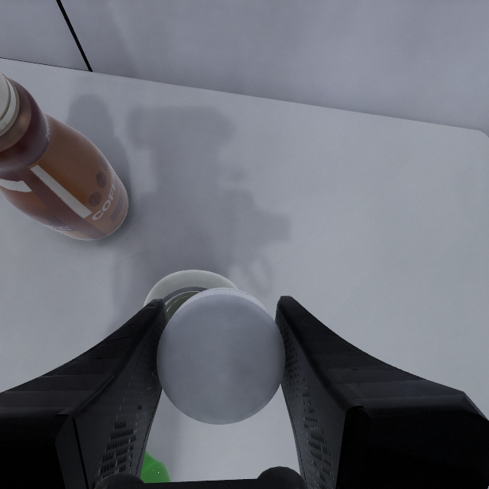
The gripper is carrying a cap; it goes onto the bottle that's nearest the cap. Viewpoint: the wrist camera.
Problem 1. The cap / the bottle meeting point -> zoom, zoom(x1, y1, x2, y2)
zoom(110, 210, 350, 450)
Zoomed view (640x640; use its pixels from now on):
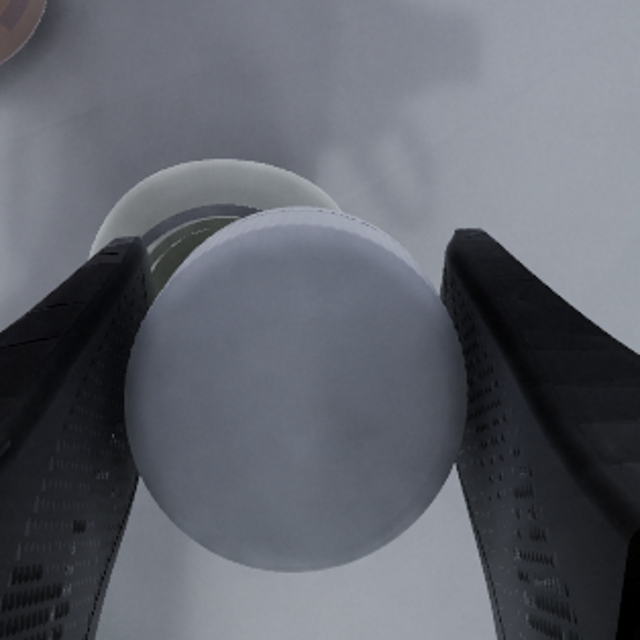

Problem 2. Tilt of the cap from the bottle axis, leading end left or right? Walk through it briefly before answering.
Leading end at x=299, y=357
10 mm back along its center line: x=298, y=380
If it were straight, that would be at x=305, y=369
The difference has a component of 7.0 px left
At about 8.49 px/mm, that's 7.0 / 8.49 = 0.8 mm
Its back end leans asin(0.8 / 10) = 5° that way, so its leading end points right
Final answer: Right

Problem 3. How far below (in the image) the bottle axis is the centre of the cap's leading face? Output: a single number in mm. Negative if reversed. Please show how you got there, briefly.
Leading end at x=299, y=357, bottle at x=221, y=323
Gap along the axis ≈ 11.4 mm
Pushed straight on, it lands at x=294, y=346
Its miss has a component of 24.4 px down in the image
Scale that way ≈ 7.31 px/mm
Offset = 24.4 / 7.31 = 3.3 mm
Final answer: 3.3

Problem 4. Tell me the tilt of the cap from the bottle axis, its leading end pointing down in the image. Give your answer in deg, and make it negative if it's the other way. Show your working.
Leading end at x=299, y=357
10 mm back along its center line: x=298, y=380
If it were straight, that would be at x=305, y=369
The difference has a component of 10.8 px down in the image
At about 8.81 px/mm, that's 10.8 / 8.81 = 1.2 mm
Its back end leans asin(1.2 / 10) = 7° that way, so its leading end points up in the image
Final answer: -7
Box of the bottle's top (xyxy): [99, 203, 340, 448]
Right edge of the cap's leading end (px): x=449, y=358
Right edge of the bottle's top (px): x=340, y=321
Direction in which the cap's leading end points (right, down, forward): [-0.05, 0.03, 1.00]
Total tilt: 8 degrees
